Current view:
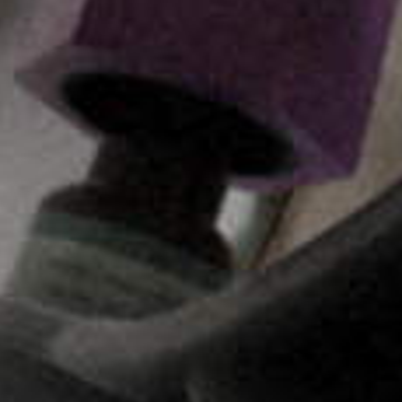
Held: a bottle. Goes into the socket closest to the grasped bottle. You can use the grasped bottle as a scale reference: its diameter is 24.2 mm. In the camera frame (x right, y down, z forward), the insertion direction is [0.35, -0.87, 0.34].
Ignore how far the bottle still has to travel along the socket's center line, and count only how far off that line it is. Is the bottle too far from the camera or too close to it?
Too far from the camera, by 5.8 mm.

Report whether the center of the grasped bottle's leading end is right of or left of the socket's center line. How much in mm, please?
left, 0.2 mm

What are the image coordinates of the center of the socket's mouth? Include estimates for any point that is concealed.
(177, 129)

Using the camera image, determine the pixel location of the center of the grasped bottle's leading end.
(163, 165)

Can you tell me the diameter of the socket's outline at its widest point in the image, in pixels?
230 px

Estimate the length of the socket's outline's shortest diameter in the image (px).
69 px

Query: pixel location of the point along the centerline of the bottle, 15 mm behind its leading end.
(118, 287)

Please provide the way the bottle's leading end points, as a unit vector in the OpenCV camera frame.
[0.36, -0.87, 0.34]

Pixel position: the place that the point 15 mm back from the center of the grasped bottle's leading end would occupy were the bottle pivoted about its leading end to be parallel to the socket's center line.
(120, 287)

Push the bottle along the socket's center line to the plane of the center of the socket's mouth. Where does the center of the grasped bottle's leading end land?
(170, 142)
